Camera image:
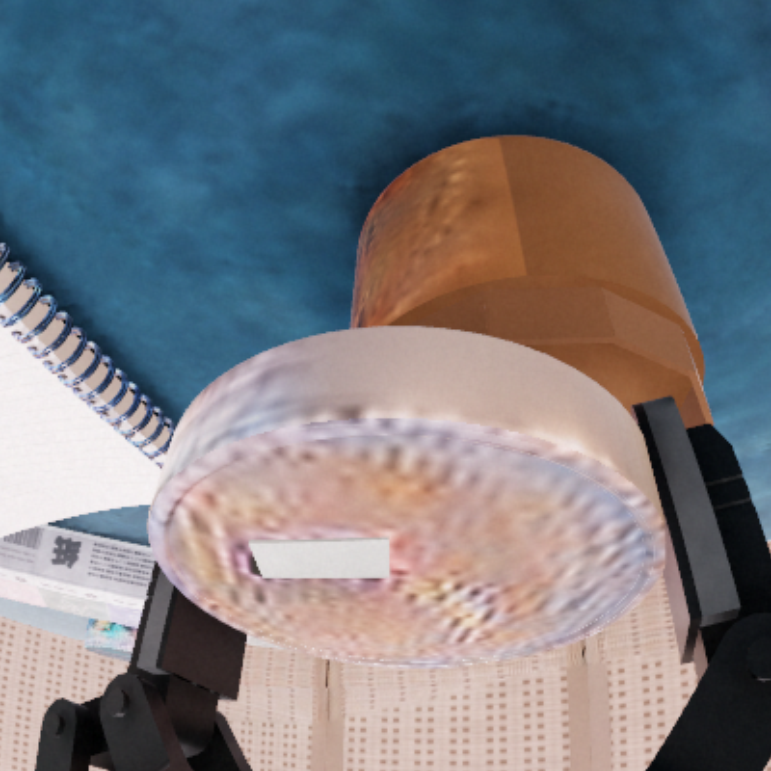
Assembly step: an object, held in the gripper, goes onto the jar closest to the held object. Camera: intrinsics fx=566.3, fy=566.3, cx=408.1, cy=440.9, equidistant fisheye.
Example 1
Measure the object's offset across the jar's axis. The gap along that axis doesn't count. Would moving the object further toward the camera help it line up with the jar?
No
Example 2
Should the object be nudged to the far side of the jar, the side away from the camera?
Yes
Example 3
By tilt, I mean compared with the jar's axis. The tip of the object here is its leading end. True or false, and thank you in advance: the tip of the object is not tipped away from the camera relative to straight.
False
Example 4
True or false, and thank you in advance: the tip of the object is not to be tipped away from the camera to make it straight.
True
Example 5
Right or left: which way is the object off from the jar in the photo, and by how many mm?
Left, 24.1 mm
